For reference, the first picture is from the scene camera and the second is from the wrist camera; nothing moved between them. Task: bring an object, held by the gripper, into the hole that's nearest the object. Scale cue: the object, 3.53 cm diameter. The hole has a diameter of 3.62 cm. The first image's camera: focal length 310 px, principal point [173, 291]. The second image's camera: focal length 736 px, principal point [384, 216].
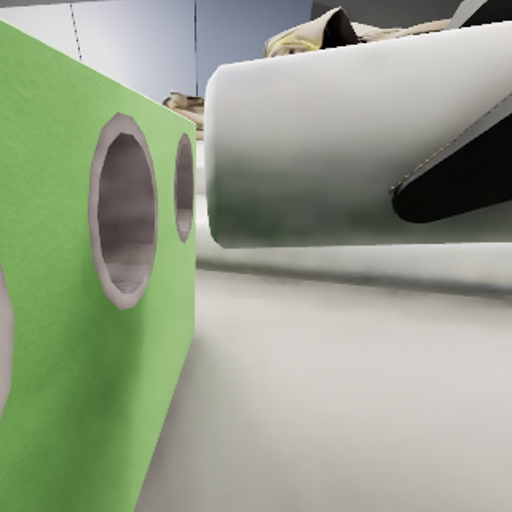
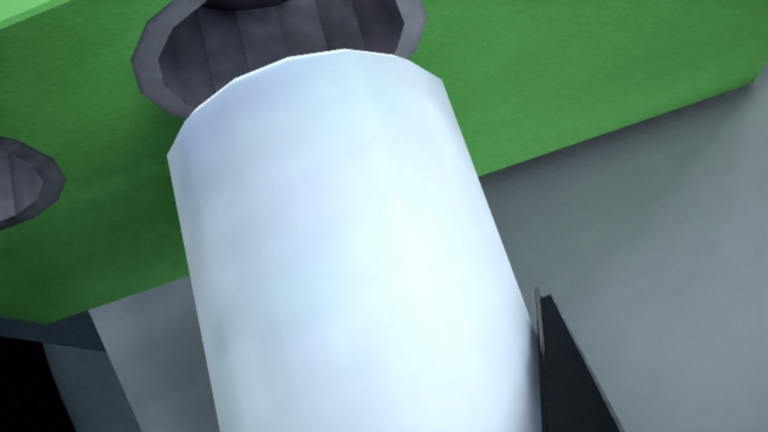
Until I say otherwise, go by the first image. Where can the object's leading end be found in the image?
[212, 167]

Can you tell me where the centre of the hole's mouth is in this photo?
[133, 218]

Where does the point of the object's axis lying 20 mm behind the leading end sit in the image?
[309, 159]

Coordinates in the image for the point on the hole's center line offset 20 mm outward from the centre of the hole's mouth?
[216, 220]

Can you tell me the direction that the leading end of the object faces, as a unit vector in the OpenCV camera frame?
[-0.97, -0.01, 0.22]

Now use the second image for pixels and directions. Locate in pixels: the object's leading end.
[309, 128]

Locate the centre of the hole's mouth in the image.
[285, 54]

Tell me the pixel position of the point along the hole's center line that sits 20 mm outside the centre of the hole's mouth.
[317, 174]

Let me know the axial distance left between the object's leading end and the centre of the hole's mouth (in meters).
0.0184 m

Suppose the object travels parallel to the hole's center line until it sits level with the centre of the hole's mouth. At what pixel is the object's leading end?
[277, 8]

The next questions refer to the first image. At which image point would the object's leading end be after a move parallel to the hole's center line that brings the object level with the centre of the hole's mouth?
[134, 168]

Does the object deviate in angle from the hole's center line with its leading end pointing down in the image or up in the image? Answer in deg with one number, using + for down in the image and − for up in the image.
+4

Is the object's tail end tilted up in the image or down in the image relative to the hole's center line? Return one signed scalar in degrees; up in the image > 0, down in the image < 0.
+4

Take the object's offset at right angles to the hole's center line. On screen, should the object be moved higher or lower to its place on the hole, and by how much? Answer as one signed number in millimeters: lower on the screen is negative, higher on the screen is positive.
-11.3 mm

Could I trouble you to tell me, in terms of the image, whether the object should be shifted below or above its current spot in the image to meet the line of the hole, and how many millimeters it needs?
Below, 11.3 mm
